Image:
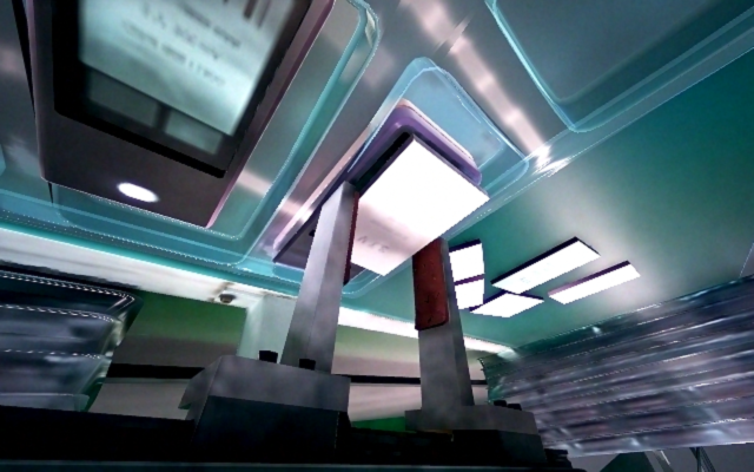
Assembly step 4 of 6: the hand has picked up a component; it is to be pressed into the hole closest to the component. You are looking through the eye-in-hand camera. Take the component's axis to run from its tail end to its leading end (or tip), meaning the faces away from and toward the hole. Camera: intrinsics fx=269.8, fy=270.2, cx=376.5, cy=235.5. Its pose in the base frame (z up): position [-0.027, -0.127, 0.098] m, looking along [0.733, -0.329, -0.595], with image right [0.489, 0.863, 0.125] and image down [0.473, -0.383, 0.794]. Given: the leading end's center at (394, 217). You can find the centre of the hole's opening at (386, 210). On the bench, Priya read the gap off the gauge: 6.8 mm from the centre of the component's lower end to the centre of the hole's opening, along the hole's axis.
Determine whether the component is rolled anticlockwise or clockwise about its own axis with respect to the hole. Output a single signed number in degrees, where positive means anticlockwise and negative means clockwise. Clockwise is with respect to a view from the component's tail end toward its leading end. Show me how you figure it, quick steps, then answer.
Across its leading end, its midline runs from (355, 195) to (427, 236)
Matched to the hole, that would run from (356, 194) to (426, 236)
So it's rolled about 2° anticlockwise
Final answer: 2
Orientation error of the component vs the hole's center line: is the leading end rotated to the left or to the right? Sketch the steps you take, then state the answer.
Leading end at (394, 217)
10 mm back along its center line: (396, 234)
If it were straight, that would be at (398, 235)
The difference has a component of 1.9 px to the left
At about 2.39 px/mm, that's 1.9 / 2.39 = 0.8 mm
Its tail end leans asin(0.8 / 10) = 5° that way, so its leading end points to the right
Final answer: Right
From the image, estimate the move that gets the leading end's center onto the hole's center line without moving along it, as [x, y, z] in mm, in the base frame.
[0.7, -3.6, 0.0]
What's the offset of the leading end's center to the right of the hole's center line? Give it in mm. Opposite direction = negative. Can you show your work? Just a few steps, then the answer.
Leading end at (394, 217), hole at (386, 210)
Gap along the axis ≈ 6.8 mm
Pushed straight in, it lands at (392, 206)
Its miss has a component of 6.9 px to the right
Scale that way ≈ 2.17 px/mm
Offset = 6.9 / 2.17 = 3.2 mm
Final answer: 3.2
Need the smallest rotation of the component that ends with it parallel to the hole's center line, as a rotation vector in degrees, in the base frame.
[-2, 7, 0]
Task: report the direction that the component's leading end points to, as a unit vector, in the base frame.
[0.13, 0.04, -0.99]
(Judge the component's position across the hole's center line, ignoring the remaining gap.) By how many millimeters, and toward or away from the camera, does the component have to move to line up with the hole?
1.9 mm away from the camera.
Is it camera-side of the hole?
Yes.
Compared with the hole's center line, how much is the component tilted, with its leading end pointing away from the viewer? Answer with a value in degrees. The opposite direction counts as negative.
6
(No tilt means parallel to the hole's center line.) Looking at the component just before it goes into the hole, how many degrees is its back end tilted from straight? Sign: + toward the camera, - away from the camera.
+6°
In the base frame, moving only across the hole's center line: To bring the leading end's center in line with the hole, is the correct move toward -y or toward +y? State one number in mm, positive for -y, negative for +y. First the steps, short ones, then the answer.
Move to the right ≈ -3.2 mm, along [0.33, 0.94, 0.00]
Move away from the viewer ≈ 1.9 mm, along [0.94, -0.33, 0.00]
y: -3.2 × 0.94 + 1.9 × -0.33 = -3.6 mm
Final answer: 3.6
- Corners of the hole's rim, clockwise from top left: (404, 129), (474, 182), (374, 258), (306, 235)
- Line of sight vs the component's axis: 44 degrees
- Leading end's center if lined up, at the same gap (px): (388, 221)
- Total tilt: 8 degrees
